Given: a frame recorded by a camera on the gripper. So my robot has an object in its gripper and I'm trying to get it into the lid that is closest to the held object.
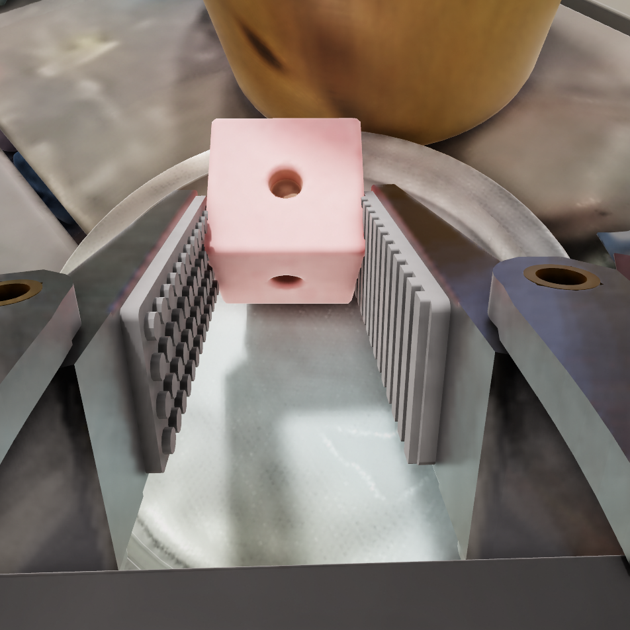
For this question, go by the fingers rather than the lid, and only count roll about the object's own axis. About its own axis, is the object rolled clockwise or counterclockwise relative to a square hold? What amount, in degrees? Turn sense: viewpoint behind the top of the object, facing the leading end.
2° clockwise

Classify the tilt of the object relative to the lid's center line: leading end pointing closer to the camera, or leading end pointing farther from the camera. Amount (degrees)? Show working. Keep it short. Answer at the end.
If it were straight, the object would be seen about 35° from end-on
It's seen about 25° from end-on
Its top leans 35 - 25 = 10° closer to the camera, so its leading end points farther from the camera
Answer: 10° farther

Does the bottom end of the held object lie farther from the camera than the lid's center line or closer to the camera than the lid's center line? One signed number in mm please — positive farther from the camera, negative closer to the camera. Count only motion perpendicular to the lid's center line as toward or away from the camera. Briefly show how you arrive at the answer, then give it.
Leading end at x=287, y=246, lid at x=300, y=333
Gap along the axis ≈ 5.4 mm
Pushed straight in, it lands at x=289, y=258
Its miss has a component of 74.7 px farther from the camera
Scale that way ≈ 3.63 px/mm
Offset = 74.7 / 3.63 = 20.6 mm
Answer: 20.6
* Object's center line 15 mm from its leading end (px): x=286, y=217
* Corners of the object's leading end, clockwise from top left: x=228, y=192, x=347, y=192, x=351, y=304, x=223, y=305
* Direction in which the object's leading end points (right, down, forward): [0.01, 0.34, 0.94]
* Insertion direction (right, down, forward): [0.10, 0.50, 0.86]
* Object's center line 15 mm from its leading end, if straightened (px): x=280, y=206
